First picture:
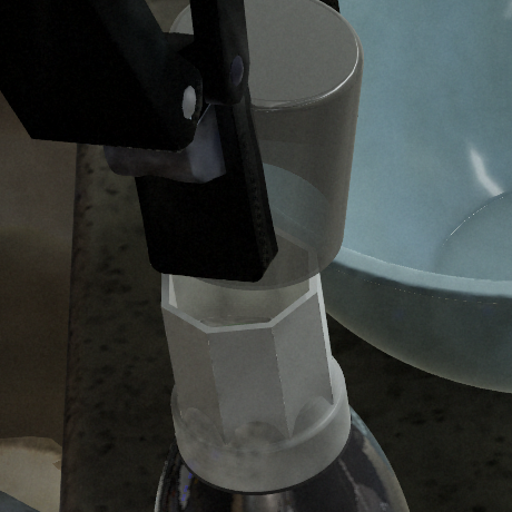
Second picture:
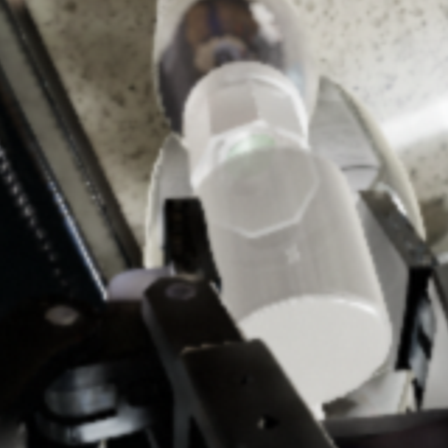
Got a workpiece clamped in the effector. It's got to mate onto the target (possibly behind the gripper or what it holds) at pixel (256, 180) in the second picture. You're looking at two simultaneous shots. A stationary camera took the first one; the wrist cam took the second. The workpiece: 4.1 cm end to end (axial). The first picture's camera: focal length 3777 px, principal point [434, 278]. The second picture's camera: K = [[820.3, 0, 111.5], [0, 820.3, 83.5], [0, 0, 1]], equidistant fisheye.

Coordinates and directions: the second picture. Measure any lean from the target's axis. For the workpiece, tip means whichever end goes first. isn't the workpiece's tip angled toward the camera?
yes
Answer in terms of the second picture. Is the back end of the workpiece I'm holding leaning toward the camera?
No.
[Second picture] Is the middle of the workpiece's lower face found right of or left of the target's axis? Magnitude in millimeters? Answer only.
1.6 mm right
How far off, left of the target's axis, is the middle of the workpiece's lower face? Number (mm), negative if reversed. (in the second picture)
-1.6
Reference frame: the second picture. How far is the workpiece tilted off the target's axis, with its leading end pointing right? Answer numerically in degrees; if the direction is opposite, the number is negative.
-1
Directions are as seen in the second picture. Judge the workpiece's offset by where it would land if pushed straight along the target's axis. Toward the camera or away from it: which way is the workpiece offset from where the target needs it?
Away
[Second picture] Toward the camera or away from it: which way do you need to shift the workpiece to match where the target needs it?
Toward
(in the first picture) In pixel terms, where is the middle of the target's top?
[238, 277]
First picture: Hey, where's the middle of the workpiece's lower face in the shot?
[243, 222]
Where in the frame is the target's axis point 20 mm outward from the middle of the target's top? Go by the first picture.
[224, 193]
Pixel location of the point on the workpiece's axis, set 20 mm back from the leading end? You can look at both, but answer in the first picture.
[255, 136]
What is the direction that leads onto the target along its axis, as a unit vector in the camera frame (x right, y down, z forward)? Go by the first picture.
[0.09, 0.74, 0.67]
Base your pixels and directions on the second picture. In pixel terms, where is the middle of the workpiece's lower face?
[269, 212]
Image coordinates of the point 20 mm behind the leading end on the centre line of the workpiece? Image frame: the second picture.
[285, 277]
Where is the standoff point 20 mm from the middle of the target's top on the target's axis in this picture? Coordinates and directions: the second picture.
[264, 223]
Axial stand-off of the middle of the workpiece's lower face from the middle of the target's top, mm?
11.9 mm
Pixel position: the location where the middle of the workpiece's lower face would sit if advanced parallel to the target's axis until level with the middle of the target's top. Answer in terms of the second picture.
[264, 187]
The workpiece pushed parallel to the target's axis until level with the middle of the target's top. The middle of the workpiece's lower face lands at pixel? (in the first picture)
[251, 271]
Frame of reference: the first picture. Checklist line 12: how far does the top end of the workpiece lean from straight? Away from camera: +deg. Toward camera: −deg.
-2°
